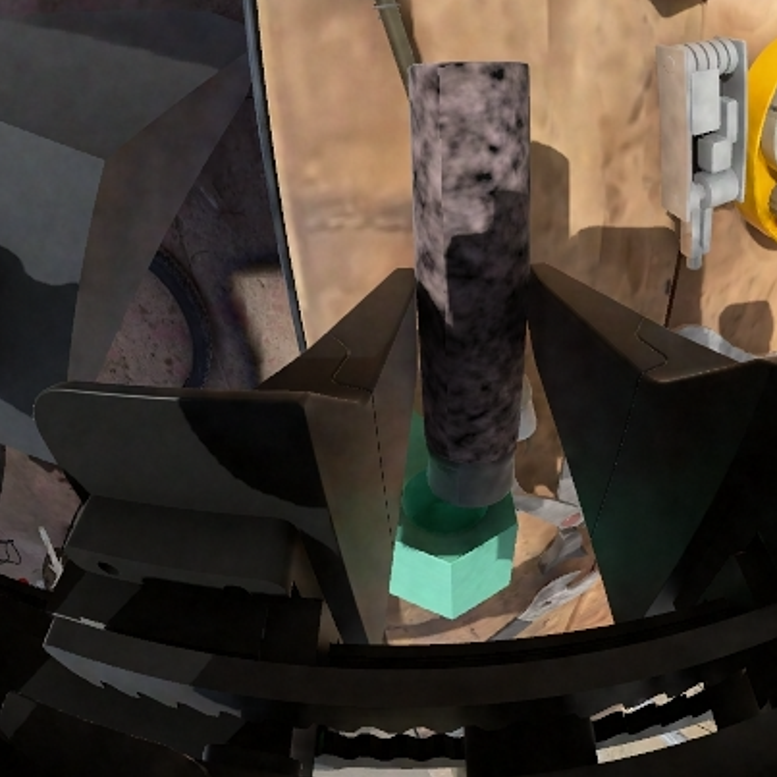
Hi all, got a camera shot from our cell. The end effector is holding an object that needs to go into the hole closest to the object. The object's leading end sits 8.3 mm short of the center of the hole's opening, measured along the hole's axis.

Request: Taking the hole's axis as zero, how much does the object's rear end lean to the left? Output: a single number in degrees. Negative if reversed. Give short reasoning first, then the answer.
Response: Leading end at [470, 479]
50 mm back along its center line: [471, 306]
If it were straight, that would be at [471, 323]
The difference has a component of 1.3 px to the right
At about 4.84 px/mm, that's 1.3 / 4.84 = 0.3 mm
Its rear end leans asin(0.3 / 50) = 0° that way
Answer: 0
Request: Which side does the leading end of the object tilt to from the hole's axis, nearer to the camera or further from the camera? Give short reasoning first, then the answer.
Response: If it were straight, the object would be seen about 38° from end-on
It's seen about 47° from end-on
Its rear end leans 47 - 38 = 9° further from the camera, so its leading end points nearer to the camera
Answer: Nearer
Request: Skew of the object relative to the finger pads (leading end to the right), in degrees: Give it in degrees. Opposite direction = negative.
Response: 0
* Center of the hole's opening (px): [445, 498]
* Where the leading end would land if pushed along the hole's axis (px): [470, 498]
